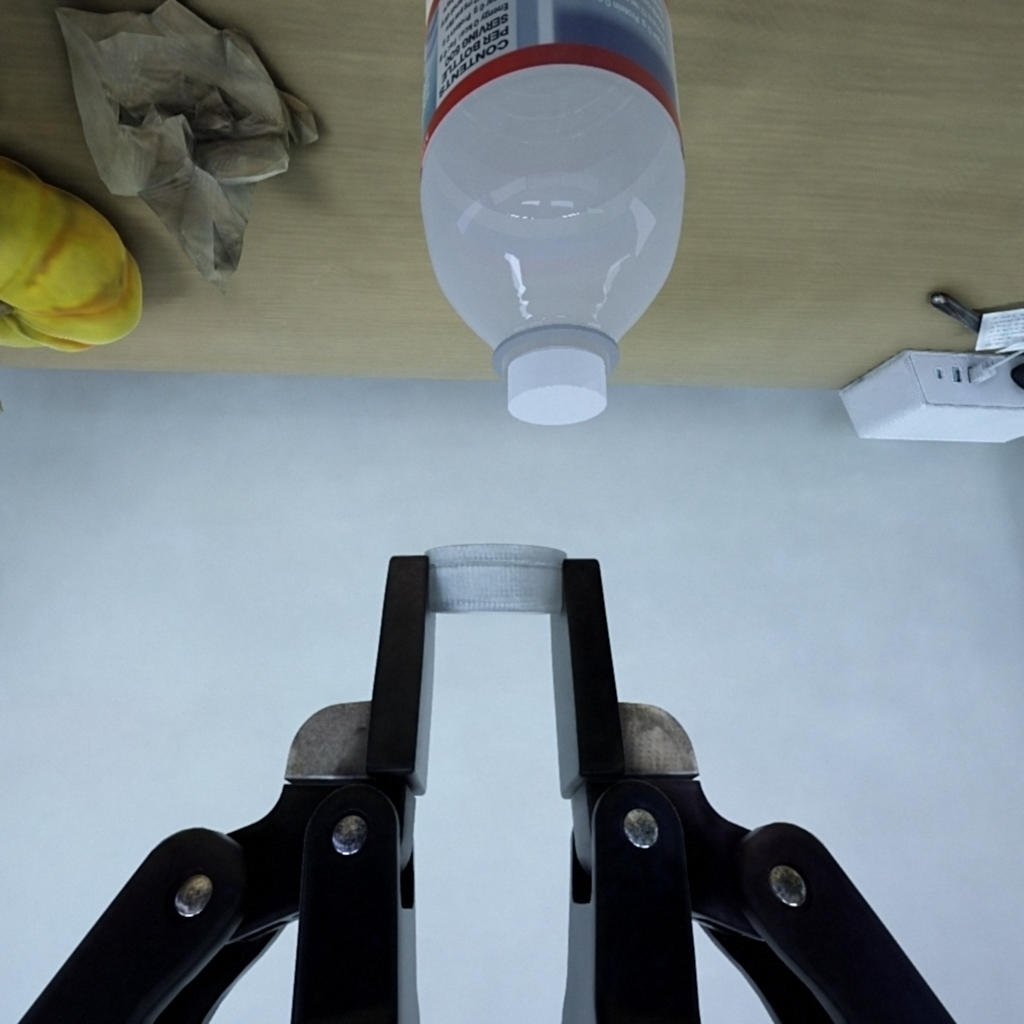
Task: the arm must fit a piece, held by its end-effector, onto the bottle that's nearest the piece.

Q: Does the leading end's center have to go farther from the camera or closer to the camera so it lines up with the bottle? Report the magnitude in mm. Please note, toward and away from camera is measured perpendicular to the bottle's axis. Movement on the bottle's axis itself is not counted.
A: 9 mm farther
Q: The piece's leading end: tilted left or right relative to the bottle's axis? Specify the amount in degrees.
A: 1 degree right
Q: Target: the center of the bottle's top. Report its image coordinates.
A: x=556, y=407
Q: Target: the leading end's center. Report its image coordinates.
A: x=495, y=554
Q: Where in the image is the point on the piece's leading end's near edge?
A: x=490, y=543
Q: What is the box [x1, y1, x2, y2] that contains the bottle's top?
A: [508, 385, 606, 425]
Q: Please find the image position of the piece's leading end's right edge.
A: x=567, y=554
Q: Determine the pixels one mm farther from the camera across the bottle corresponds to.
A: 1.8
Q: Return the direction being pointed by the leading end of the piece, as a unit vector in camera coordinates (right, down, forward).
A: [0.00, -0.98, 0.21]
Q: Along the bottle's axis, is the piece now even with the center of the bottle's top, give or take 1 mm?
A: no
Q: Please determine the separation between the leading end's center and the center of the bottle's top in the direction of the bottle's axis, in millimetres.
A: 34
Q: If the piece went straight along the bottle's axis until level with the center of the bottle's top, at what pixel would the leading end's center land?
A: x=495, y=392
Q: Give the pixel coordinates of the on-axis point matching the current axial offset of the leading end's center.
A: x=561, y=558
